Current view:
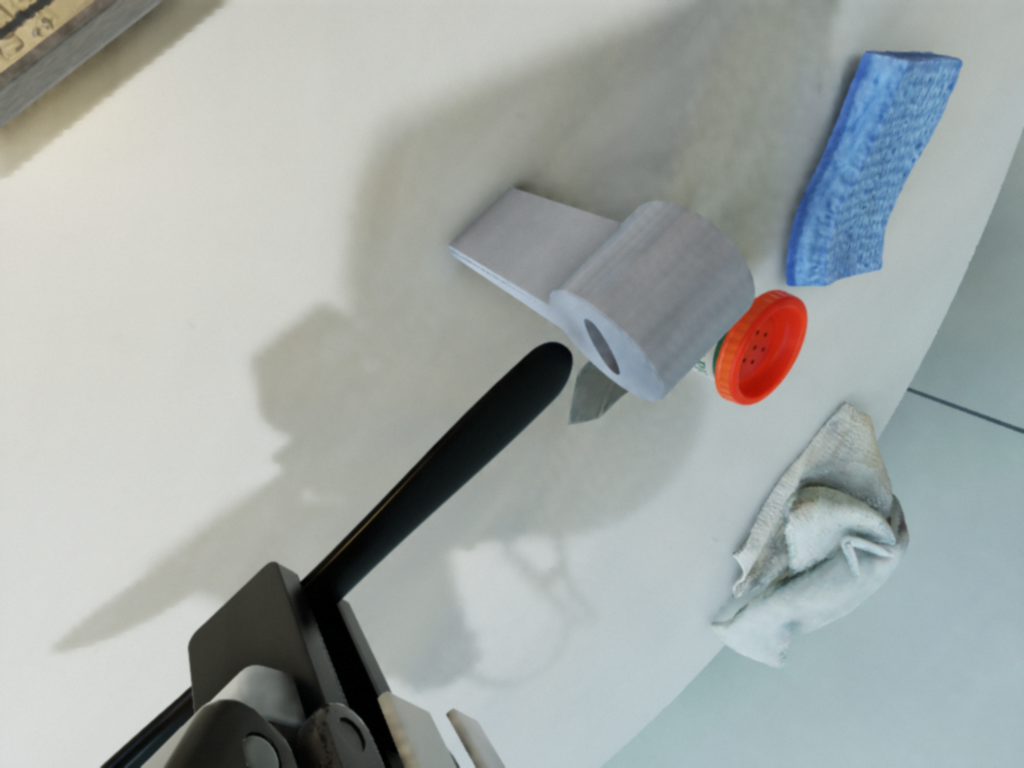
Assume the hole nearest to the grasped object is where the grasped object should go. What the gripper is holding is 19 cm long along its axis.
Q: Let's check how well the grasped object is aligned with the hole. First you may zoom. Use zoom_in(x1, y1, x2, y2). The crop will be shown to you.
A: zoom_in(280, 250, 640, 610)
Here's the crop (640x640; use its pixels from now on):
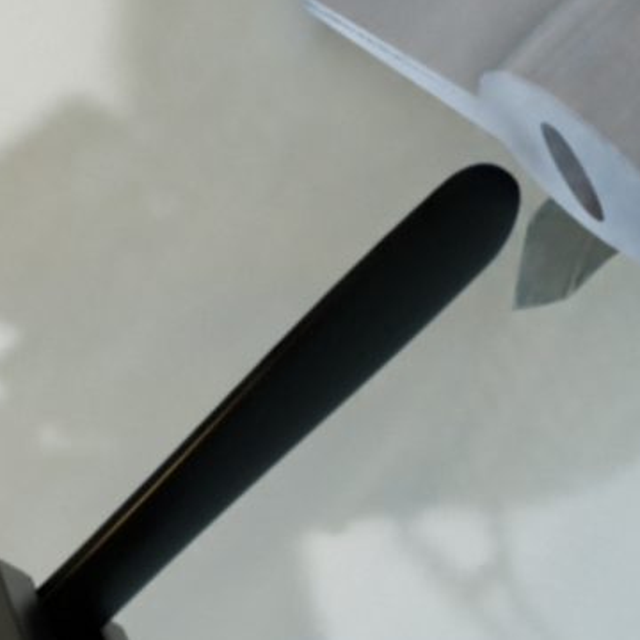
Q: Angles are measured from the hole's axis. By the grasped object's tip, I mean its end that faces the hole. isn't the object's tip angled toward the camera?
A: no
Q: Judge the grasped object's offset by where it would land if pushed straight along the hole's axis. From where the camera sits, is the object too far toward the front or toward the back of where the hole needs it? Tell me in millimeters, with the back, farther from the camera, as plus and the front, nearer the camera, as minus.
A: +4.0 mm
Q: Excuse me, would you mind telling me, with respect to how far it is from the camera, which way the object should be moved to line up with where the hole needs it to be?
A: Nearer the camera
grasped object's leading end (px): (513, 182)
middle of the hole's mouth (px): (573, 175)
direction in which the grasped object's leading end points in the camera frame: [0.71, -0.67, 0.24]
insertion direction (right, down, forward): [0.71, -0.70, 0.09]
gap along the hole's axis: 5.8 mm
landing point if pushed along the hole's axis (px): (541, 154)
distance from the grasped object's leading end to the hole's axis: 6.6 mm
